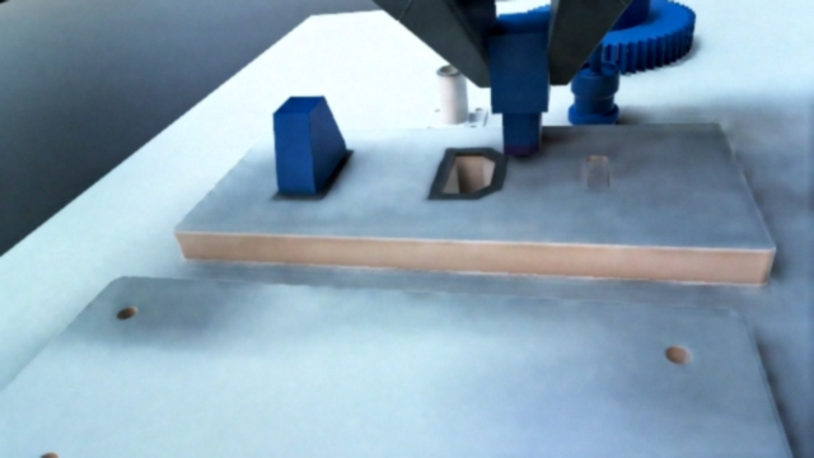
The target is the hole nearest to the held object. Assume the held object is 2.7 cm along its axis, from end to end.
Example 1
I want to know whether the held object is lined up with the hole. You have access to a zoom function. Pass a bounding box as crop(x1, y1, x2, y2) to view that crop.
crop(300, 0, 610, 310)
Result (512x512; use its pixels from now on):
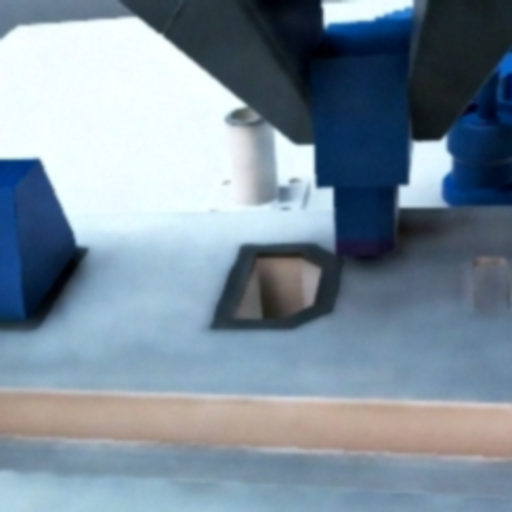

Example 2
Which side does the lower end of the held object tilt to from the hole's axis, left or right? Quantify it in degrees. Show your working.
Lower end at (369, 231)
20 mm back along its center line: (366, 89)
If it were straight, that would be at (366, 92)
The difference has a component of 0.8 px right
At about 7.81 px/mm, that's 0.8 / 7.81 = 0.1 mm
Its back end leans asin(0.1 / 20) = 0° that way
=> 0°

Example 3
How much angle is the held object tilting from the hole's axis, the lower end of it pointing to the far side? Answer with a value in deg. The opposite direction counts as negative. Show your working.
If it were straight, the held object would be seen about 64° from end-on
It's seen about 68° from end-on
Its back end leans 68 - 64 = 4° to the far side, so its lower end points to the near side
=> -4

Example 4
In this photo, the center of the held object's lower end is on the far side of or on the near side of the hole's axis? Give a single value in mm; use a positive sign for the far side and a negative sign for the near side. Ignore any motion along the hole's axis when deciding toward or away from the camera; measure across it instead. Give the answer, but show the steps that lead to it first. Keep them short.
Lower end at (369, 231), hole at (281, 283)
Gap along the axis ≈ 1.4 mm
Pushed straight in, it lands at (369, 240)
Its miss has a component of 37.4 px to the far side
Scale that way ≈ 3.37 px/mm
Offset = 37.4 / 3.37 = 11.1 mm
=> 11.1

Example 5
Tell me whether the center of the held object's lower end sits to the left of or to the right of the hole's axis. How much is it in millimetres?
12.3 mm right

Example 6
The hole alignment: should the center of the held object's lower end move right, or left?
left

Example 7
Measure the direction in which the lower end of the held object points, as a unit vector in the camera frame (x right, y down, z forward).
[0.12, 0.86, 0.50]

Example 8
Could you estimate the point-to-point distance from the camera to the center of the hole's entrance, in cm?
13.3 cm

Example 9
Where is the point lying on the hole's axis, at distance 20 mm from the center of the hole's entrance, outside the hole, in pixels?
(270, 141)

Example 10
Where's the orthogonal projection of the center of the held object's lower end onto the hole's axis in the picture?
(280, 274)
